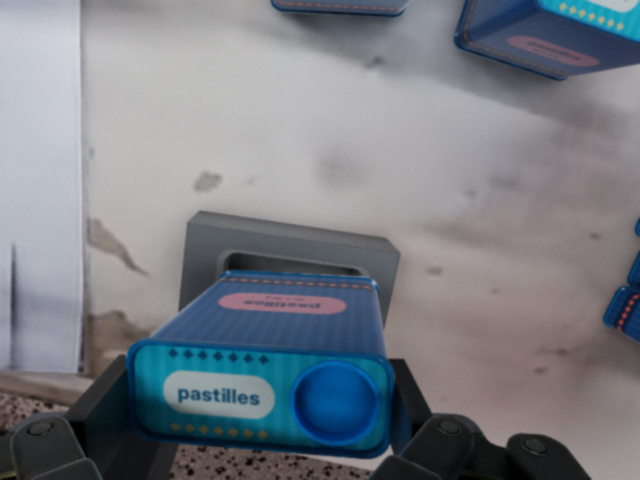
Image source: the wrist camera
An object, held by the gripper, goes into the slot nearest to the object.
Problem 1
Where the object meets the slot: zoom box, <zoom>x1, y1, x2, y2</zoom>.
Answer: <zoom>140, 140, 460, 460</zoom>
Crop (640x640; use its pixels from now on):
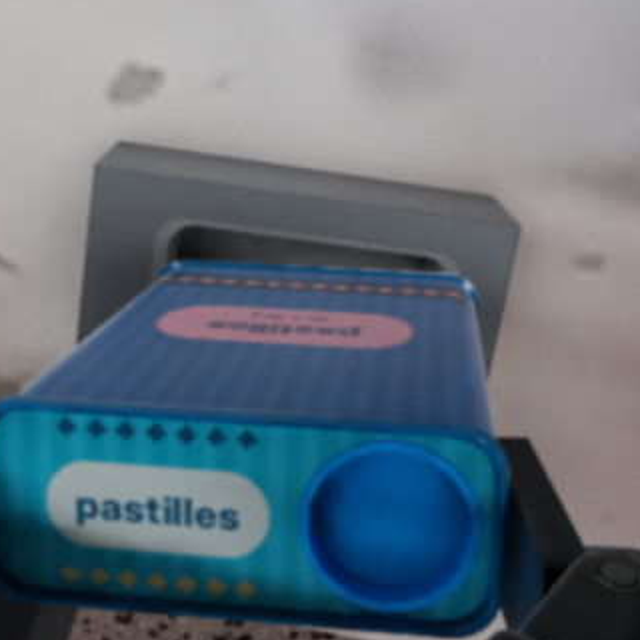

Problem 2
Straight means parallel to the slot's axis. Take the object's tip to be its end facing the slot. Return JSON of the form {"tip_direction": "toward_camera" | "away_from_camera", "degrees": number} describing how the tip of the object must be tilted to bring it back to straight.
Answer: {"tip_direction": "toward_camera", "degrees": 5}

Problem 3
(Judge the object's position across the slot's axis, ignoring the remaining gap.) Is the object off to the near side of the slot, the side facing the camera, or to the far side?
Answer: near

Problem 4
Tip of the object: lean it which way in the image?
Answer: Left

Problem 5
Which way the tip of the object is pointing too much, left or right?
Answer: It points too much to the right.

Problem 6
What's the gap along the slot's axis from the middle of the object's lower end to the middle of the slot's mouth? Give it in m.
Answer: 0.0398 m

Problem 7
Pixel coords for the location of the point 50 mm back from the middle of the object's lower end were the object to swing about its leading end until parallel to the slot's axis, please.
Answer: (323, 426)

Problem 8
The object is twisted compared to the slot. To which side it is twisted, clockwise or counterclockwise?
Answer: Counterclockwise

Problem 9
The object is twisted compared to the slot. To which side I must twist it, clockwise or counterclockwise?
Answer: Clockwise

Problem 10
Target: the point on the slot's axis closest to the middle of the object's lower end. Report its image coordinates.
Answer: (308, 352)

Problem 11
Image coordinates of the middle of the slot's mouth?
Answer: (304, 298)

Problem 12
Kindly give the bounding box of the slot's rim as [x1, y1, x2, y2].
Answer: [161, 225, 444, 366]

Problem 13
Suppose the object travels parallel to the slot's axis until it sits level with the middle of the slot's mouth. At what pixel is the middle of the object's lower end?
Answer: (310, 279)

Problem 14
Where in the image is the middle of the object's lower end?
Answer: (314, 330)

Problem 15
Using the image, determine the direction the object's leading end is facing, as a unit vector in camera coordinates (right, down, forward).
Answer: [0.08, -0.16, 0.98]
